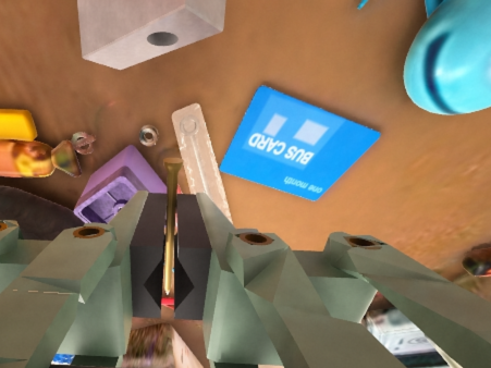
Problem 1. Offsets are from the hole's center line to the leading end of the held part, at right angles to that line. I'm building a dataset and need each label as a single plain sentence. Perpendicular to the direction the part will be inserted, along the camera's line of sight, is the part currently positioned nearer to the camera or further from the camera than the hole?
It is positioned nearer to the camera.

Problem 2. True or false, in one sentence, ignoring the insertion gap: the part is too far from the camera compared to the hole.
False, it is not too far from the camera.

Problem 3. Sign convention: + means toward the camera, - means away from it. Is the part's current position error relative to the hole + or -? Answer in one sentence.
The error is +.

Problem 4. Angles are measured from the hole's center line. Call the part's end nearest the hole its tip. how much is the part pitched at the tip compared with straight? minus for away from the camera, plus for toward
+16°

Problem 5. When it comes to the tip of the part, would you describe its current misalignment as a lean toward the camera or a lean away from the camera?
Toward

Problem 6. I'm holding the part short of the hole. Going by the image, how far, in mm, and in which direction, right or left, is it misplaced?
4.4 mm, right

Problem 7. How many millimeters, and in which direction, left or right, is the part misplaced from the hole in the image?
4.4 mm, right

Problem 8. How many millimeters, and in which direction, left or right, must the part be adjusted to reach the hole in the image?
4.4 mm, left
